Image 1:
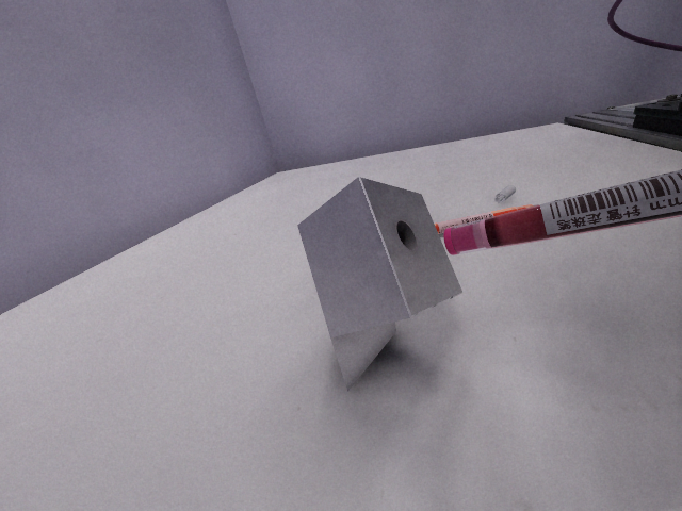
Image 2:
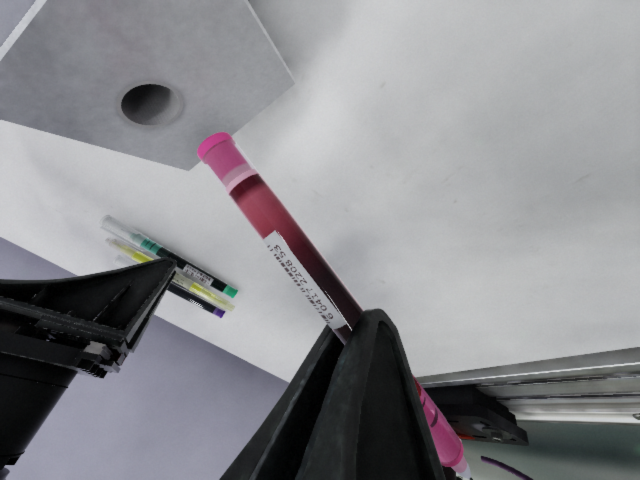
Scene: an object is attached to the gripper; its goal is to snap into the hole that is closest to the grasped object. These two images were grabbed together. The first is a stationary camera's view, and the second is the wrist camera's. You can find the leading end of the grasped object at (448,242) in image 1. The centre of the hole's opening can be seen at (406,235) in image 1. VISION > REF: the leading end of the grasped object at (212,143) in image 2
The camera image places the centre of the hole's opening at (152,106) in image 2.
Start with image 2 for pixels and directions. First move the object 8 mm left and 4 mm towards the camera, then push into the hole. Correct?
Not yet. Tilt the object's tail end 8° left and 8° towards the camera, pivoting on its leading end. Then make that move, and slide it straight in.
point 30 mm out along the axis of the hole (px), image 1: (491,193)
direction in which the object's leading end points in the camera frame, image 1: [-0.76, 0.18, 0.63]
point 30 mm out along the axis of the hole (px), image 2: (214,216)
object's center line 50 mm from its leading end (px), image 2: (329,295)
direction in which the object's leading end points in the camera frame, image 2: [-0.60, -0.79, -0.11]
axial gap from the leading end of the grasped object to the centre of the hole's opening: 11 mm
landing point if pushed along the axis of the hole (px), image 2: (192,107)
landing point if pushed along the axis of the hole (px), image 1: (420,253)
